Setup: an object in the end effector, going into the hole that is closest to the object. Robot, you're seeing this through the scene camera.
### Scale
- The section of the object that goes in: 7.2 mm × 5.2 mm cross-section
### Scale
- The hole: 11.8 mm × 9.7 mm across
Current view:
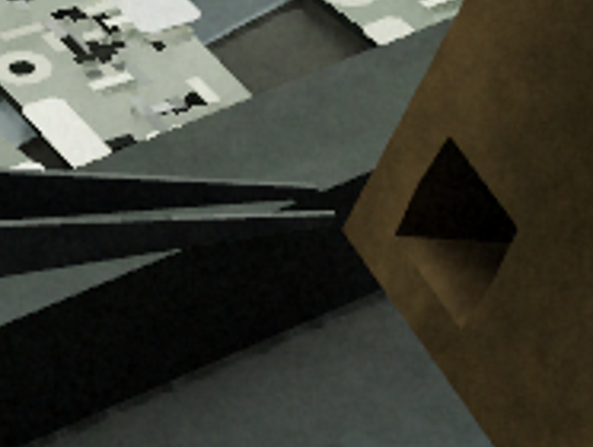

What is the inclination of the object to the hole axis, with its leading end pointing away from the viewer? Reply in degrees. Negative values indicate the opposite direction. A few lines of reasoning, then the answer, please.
If it were straight, the object would be seen about 53° from end-on
It's seen about 57° from end-on
Its rear end leans 57 - 53 = 4° away from the viewer, so its leading end points toward the viewer
=> -4
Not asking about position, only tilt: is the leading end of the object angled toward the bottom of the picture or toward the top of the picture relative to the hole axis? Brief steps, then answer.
Leading end at (325, 204)
20 mm back along its center line: (84, 216)
If it were straight, that would be at (95, 190)
The difference has a component of 26.9 px toward the bottom of the picture
At about 14.33 px/mm, that's 26.9 / 14.33 = 1.9 mm
Its rear end leans asin(1.9 / 20) = 5° that way, so its leading end points toward the top of the picture
=> up
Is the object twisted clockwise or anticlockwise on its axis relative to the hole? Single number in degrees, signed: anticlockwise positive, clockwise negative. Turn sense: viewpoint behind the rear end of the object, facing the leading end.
-1
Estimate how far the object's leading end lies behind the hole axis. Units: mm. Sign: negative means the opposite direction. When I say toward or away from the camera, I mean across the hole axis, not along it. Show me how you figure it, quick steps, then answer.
Leading end at (325, 204), hole at (455, 232)
Gap along the axis ≈ 12.6 mm
Pushed straight in, it lands at (461, 213)
Its miss has a component of 4.9 px toward the viewer
Scale that way ≈ 8.45 px/mm
Offset = 4.9 / 8.45 = 0.6 mm
=> -0.6
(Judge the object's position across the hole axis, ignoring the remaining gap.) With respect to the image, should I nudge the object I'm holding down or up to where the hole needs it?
down
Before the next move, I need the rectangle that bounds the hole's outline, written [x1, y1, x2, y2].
[392, 131, 520, 333]
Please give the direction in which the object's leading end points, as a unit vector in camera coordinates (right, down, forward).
[0.86, -0.05, 0.51]
